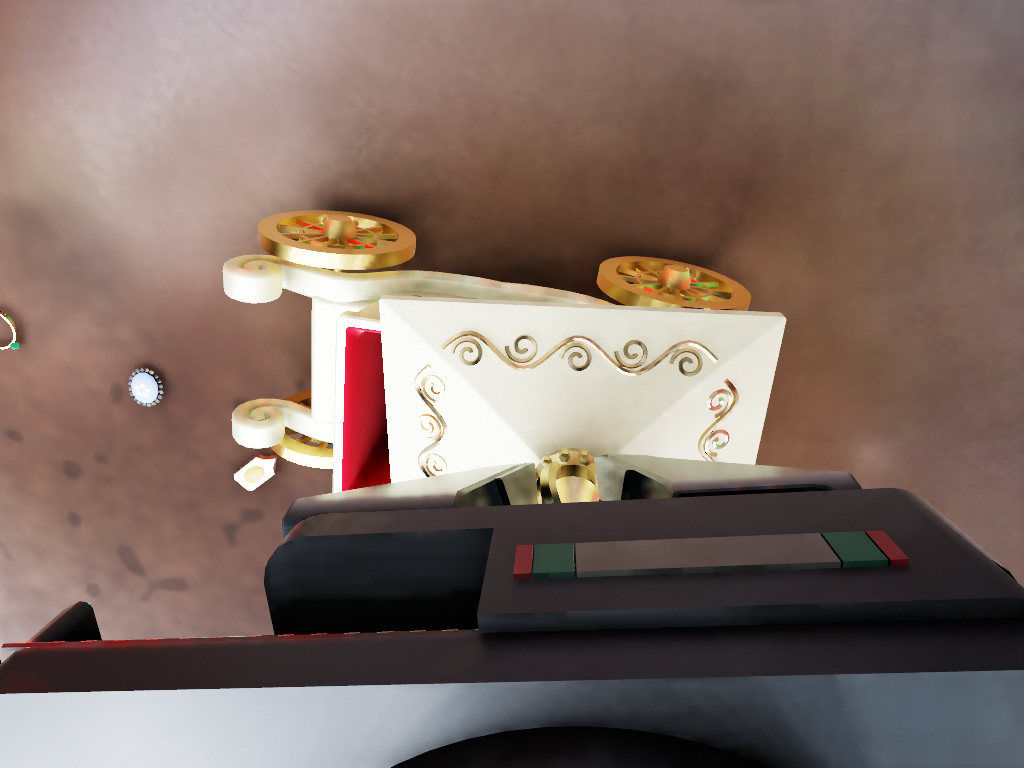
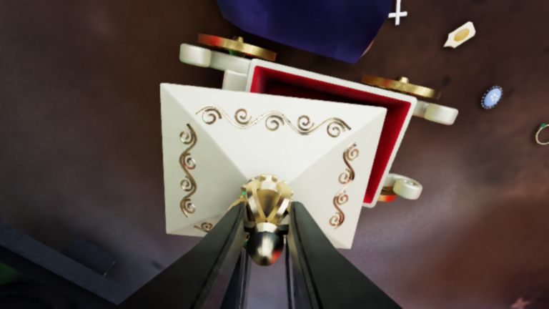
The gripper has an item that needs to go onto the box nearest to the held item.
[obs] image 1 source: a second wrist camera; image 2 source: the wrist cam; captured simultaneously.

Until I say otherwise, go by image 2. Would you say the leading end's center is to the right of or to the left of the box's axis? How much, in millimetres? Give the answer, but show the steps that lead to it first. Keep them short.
Leading end at (267, 173), box at (318, 140)
Gap along the axis ≈ 20.0 mm
Pushed straight on, it lands at (268, 159)
Its miss has a component of 53.0 px left
Scale that way ≈ 1.79 px/mm
Offset = 53.0 / 1.79 = 29.6 mm
Answer: Left, 29.6 mm

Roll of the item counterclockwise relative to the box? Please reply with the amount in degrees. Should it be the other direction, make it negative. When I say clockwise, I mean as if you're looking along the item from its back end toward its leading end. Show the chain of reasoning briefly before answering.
Across its leading end, its midline runs from (166, 164) to (364, 183)
Matched to the box, that would run from (166, 152) to (361, 193)
So it's rolled about 7° counterclockwise
Answer: 7

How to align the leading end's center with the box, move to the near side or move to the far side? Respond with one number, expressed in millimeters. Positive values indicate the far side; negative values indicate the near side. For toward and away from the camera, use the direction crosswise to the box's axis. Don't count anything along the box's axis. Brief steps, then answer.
Image 2: leading end at (267, 173), box at (318, 140)
Image 1: leading end at (570, 437), box at (479, 438)
Let g be the gap along the axis, d the offset away from image 2's camera, and s the offset to the right in image 2
s ≈ -29.6 mm
In image 2 it looks 1.1 mm out along the axis: 0.32 g + 0.89 d + 0.31 s = 1.1
In image 1 it looks -4.5 mm out along the axis: 0.53 g - 0.75 d + 0.4 s = -4.5
Solving: g = 20.0 mm, d = 4.4 mm
Answer: -4.4

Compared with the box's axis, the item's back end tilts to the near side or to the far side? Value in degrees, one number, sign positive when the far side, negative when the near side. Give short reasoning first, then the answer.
If it were straight, the item would be seen about 24° from end-on
It's seen about 24° from end-on
Its back end leans 24 - 24 = 0°
Answer: 0

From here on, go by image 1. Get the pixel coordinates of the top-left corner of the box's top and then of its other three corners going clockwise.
(336, 313), (649, 360), (601, 545), (331, 506)

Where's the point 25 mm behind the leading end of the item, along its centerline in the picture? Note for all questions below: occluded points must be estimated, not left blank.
(571, 490)

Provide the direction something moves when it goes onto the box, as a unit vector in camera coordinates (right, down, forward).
[0.05, -0.45, 0.89]

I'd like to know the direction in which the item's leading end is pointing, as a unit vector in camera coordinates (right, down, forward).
[0.06, -0.44, 0.90]

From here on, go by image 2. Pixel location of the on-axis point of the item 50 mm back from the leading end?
(264, 241)

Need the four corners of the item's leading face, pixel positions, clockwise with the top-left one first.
(163, 82), (384, 107), (348, 245), (168, 229)

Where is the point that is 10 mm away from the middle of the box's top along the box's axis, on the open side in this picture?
(321, 146)

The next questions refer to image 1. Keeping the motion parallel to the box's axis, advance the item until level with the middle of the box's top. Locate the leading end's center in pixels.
(568, 401)

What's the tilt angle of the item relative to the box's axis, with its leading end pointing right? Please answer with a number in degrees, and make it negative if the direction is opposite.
1

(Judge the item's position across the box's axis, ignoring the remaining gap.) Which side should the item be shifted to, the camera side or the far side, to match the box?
The far side, 14.8 mm.

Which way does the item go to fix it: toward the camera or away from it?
Away from the camera, 14.8 mm.
